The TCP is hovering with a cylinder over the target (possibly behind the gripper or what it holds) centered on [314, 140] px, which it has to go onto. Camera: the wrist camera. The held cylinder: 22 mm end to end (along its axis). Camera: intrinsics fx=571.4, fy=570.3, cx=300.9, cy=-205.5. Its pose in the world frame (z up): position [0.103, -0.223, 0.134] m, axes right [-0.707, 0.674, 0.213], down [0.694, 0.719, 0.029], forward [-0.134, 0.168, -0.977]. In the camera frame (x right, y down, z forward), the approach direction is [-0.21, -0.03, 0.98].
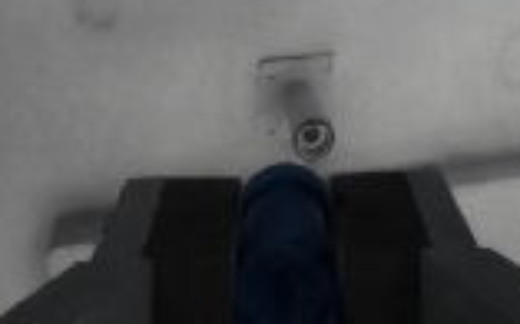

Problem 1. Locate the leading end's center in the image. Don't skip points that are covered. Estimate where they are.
(283, 212)
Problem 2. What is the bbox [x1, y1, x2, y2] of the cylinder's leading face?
[233, 160, 333, 264]
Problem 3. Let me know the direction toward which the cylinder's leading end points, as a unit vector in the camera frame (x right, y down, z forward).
[-0.04, 0.06, 1.00]
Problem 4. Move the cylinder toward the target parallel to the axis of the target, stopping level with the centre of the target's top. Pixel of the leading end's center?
(257, 106)
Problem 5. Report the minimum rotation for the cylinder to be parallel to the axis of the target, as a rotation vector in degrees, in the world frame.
[-11, -4, 0]
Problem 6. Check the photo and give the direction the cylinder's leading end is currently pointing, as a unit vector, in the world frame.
[-0.06, 0.19, -0.98]
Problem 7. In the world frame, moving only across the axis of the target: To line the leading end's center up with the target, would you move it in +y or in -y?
+y
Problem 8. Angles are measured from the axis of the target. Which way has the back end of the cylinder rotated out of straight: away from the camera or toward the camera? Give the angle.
Toward the camera, 8°
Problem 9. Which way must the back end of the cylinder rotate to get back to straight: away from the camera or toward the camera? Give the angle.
Away from the camera, 8°
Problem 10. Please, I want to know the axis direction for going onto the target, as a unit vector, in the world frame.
[0.00, 0.00, -1.00]
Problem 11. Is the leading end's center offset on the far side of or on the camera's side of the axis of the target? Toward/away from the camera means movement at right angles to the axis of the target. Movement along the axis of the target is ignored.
Camera's side
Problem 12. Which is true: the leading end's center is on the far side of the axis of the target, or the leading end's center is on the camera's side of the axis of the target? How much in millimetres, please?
11.1 mm to the camera's side
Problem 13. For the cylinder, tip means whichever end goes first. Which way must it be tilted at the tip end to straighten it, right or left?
left
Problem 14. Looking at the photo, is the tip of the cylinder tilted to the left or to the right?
To the right.
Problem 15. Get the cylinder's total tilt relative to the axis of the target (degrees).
11
